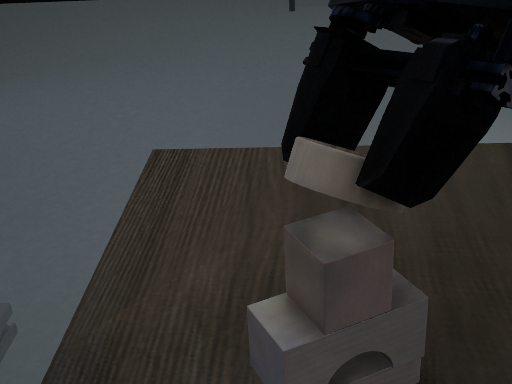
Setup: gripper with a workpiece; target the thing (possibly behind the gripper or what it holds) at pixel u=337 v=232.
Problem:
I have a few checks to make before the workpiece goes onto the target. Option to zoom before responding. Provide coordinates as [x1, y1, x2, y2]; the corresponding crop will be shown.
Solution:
[230, 100, 440, 310]
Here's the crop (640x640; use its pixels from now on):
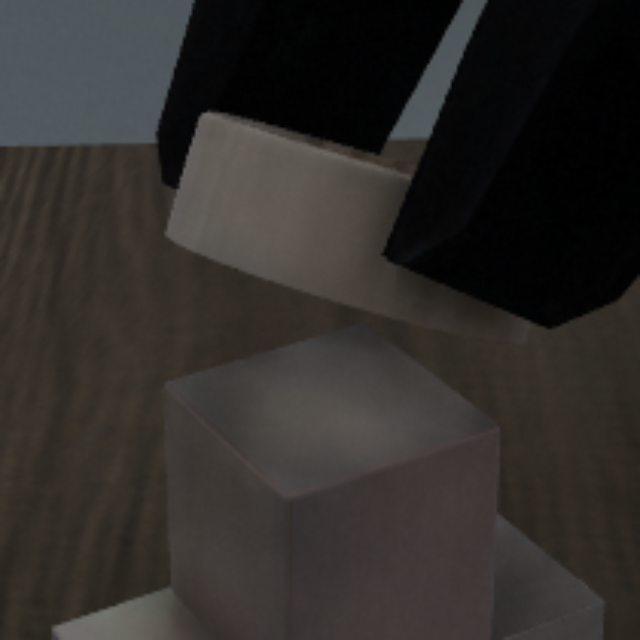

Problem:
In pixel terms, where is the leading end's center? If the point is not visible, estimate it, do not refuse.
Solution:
(343, 287)

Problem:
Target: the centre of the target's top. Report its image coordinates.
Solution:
(328, 402)

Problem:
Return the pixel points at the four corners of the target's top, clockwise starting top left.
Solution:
(158, 381), (365, 318), (507, 424), (285, 498)

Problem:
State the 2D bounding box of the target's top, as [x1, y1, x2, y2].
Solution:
[158, 318, 507, 498]

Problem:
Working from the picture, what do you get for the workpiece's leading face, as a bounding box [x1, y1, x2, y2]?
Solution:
[165, 233, 525, 345]

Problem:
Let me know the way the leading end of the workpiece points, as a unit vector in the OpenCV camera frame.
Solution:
[-0.28, 0.95, 0.12]

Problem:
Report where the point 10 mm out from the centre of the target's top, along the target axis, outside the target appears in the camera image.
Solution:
(328, 326)

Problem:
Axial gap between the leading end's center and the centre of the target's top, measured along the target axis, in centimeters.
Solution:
1.57 cm

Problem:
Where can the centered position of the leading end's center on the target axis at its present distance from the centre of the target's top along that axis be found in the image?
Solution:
(328, 282)

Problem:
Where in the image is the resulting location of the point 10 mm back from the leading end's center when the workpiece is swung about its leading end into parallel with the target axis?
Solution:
(344, 207)

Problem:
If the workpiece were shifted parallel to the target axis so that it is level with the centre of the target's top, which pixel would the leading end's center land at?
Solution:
(343, 408)

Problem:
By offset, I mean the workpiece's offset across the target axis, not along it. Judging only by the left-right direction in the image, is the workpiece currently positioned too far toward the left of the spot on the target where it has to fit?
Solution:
No

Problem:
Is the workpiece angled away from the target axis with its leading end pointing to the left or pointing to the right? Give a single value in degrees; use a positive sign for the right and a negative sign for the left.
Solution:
-17

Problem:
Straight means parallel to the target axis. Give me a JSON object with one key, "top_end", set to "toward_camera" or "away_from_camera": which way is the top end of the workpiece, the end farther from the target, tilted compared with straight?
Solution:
{"top_end": "away_from_camera"}

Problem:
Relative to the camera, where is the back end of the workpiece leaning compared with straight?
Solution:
Away from the camera

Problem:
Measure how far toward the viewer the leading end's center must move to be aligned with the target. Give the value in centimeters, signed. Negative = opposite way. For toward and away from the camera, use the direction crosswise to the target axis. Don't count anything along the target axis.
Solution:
-0.12

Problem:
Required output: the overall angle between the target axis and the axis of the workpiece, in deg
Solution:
28 deg
